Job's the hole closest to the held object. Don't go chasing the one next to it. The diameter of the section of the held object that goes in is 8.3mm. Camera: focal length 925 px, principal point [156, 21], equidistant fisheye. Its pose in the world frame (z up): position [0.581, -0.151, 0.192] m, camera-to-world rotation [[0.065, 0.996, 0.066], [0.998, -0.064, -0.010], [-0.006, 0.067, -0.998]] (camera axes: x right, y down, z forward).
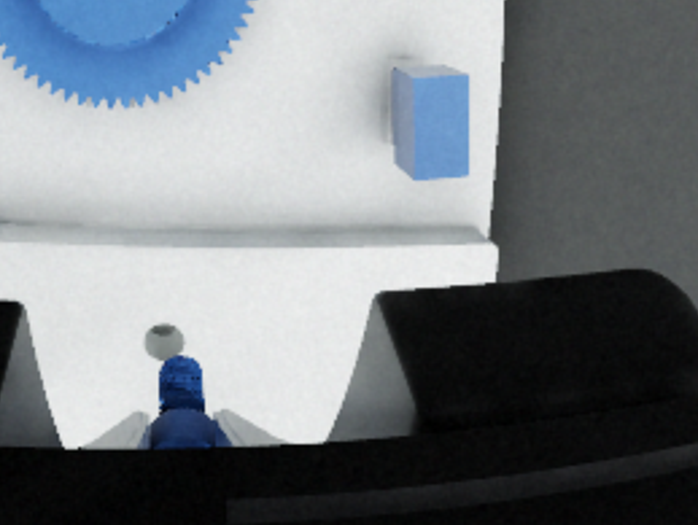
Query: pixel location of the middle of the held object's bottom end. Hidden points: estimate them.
[180, 371]

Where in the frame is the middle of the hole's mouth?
[164, 342]

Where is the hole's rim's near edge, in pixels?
[163, 324]

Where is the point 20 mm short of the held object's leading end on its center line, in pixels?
[182, 434]

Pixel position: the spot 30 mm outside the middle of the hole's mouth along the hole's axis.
[164, 404]

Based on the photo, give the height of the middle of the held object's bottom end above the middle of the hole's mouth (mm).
26.6 mm

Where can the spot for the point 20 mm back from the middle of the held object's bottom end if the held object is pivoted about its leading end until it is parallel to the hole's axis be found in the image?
[182, 419]

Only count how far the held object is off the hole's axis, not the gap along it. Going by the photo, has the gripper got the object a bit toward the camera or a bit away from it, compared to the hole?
A bit toward the camera, 5.5 mm.

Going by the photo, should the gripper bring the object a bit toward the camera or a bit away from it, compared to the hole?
A bit away from the camera, 5.5 mm.

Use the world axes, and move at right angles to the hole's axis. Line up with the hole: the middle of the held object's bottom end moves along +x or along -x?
+x

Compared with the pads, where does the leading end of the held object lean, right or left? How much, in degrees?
left, 0.4°

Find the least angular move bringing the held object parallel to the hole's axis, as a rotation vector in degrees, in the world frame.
[0, -9, 0]

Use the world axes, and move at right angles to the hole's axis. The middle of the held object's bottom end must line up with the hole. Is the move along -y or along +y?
-y

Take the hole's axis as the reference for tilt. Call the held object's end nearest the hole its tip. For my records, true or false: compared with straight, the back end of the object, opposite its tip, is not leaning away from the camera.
False

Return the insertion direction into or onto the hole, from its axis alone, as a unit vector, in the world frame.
[0.00, 0.00, -1.00]
